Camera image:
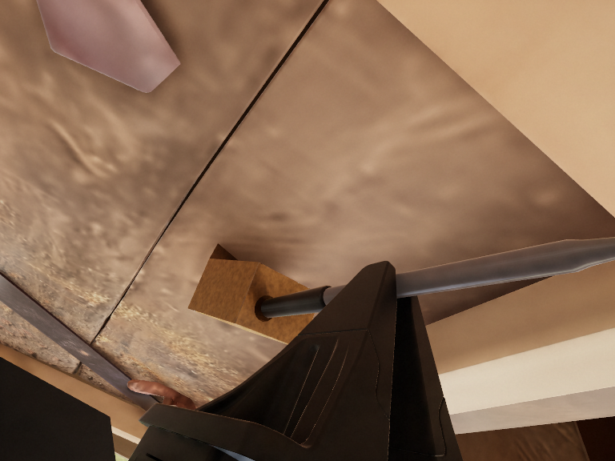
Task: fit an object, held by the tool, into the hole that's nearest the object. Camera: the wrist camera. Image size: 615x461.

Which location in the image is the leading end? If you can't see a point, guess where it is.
(266, 308)
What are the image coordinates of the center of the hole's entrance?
(265, 308)
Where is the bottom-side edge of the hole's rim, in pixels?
(262, 321)
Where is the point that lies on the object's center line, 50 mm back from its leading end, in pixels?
(342, 295)
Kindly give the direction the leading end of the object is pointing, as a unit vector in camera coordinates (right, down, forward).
[-0.63, 0.24, 0.74]
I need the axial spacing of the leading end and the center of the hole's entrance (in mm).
1.6 mm
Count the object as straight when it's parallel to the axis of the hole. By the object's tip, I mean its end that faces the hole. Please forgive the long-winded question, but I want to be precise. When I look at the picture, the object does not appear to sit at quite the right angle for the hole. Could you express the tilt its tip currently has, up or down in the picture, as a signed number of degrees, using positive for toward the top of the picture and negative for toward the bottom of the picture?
-12°
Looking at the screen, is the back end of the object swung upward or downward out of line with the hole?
upward
